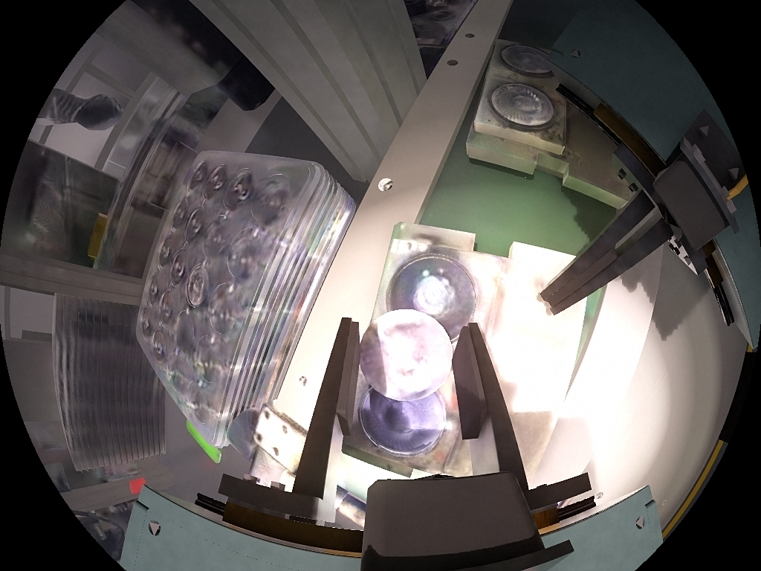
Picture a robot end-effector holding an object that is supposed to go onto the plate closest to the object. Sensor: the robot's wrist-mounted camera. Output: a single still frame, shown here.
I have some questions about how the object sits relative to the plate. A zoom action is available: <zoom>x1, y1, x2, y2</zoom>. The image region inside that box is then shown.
<zoom>190, 111, 650, 571</zoom>
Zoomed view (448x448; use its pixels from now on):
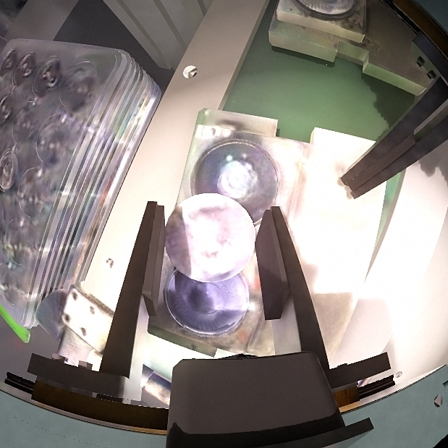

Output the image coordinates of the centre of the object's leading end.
(210, 236)

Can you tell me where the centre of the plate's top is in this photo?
(221, 244)

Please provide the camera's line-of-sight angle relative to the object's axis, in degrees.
12°

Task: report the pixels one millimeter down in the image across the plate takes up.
1.8

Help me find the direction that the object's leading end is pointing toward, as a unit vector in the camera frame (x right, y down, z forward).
[0.01, 0.44, 0.90]

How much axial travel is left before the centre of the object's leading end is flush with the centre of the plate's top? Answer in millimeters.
Can't tell exactly when looking along the axis: roughly 11 to 26 mm. A look from the side would settle it.

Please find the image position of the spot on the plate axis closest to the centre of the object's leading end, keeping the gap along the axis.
(217, 248)

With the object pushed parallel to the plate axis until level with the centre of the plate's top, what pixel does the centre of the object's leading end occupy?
(215, 233)

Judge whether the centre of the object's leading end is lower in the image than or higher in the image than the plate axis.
higher

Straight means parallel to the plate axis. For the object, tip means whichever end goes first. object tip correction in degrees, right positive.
16

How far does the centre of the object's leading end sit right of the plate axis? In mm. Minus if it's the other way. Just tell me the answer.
-3

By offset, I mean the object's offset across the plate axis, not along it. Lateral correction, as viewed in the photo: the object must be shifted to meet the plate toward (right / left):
Right

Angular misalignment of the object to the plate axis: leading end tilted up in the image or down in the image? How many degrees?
down, 17°

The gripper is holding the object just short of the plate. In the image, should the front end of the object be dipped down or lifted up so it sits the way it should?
up
